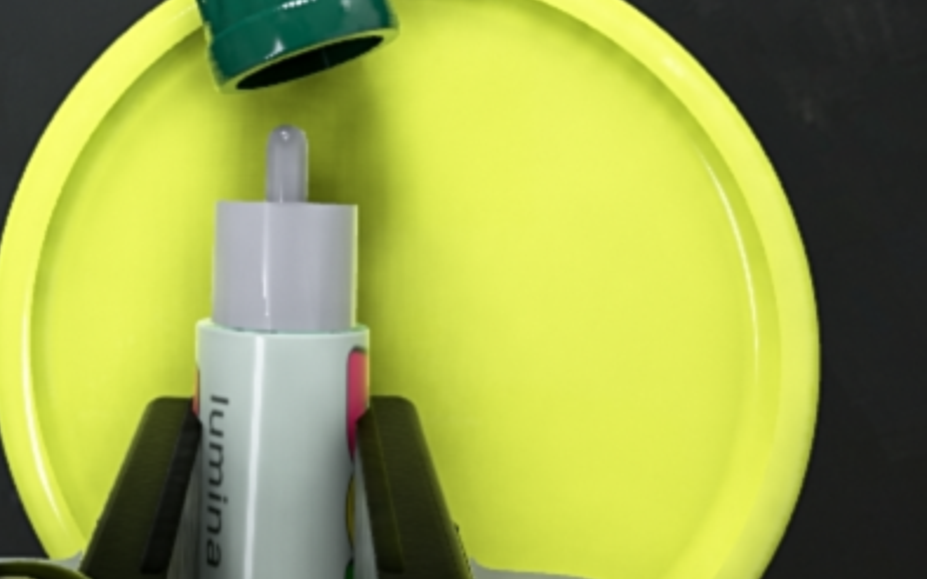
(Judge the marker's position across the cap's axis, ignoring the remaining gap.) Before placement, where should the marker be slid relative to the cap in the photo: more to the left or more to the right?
It should be slid more to the right.
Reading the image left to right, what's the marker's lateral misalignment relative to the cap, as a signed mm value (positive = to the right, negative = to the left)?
-3.8 mm
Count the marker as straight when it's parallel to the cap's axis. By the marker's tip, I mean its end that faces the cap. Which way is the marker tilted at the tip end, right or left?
Right
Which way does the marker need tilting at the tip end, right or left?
Left
